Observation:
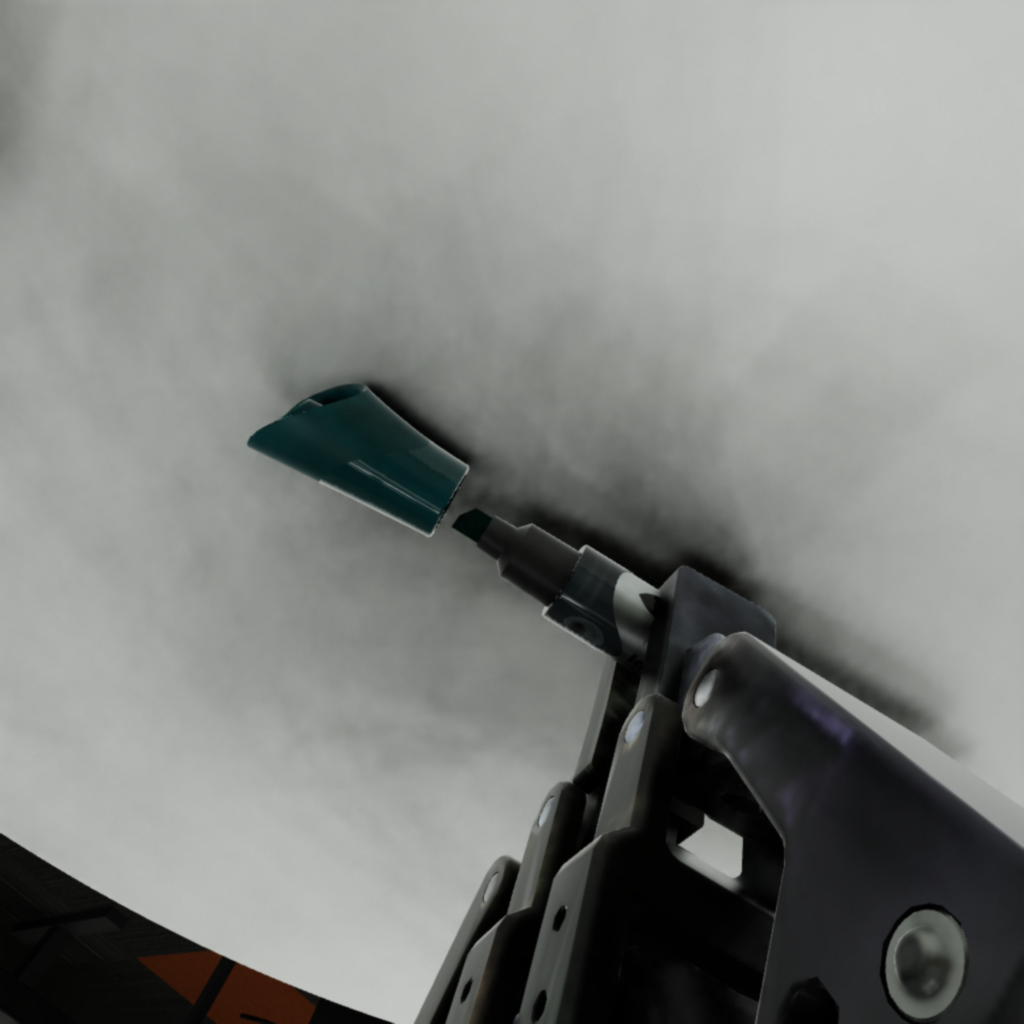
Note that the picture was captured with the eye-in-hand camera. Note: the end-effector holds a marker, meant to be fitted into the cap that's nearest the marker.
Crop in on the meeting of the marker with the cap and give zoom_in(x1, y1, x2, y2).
zoom_in(340, 370, 600, 630)
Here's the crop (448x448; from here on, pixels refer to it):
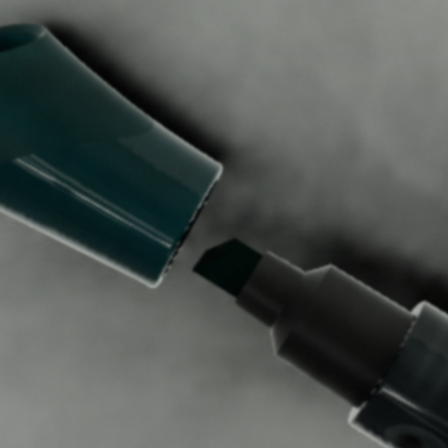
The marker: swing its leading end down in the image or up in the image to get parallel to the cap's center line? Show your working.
Leading end at [202, 252]
20 mm back along its center line: [351, 345]
If it were straight, that would be at [354, 337]
The difference has a component of 8.4 px down in the image
At about 8.74 px/mm, that's 8.4 / 8.74 = 1.0 mm
Its tail end leans asin(1.0 / 20) = 3° that way, so its leading end points up in the image
Final answer: down
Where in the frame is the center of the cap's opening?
[189, 227]
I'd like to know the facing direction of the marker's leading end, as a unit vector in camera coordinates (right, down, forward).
[-0.85, -0.53, 0.01]
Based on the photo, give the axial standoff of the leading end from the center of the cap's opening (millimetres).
2.8 mm
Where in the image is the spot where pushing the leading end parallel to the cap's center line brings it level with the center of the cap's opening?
[181, 241]
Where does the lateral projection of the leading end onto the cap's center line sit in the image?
[210, 239]
